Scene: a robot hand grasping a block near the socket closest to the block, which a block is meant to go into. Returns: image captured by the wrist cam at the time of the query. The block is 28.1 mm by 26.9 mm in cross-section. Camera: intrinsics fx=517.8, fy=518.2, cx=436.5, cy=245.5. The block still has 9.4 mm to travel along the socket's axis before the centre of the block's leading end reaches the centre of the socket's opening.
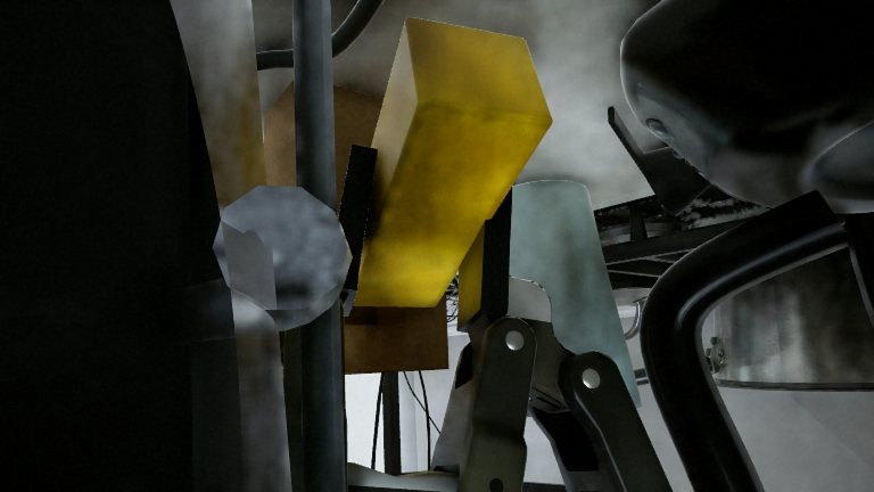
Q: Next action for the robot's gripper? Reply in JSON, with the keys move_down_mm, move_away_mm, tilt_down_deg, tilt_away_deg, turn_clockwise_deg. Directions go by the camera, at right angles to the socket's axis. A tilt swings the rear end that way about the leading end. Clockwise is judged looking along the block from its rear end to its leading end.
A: {"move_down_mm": 0.6, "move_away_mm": -4.5, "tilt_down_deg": 25, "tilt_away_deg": 10, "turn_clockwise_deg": -4}
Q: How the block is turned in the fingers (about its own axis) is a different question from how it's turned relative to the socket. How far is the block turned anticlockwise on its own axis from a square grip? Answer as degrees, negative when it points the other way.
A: 10
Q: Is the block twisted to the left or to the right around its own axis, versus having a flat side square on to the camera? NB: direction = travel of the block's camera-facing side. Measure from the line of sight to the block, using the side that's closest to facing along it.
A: right
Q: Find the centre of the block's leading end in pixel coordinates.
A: (390, 270)
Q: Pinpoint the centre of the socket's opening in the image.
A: (365, 279)
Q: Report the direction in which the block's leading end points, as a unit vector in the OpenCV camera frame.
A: [-0.29, 0.54, 0.79]
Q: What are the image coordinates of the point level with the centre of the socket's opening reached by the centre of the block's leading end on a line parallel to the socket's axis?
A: (376, 275)
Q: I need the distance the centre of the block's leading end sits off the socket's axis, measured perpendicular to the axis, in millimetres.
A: 4.5 mm
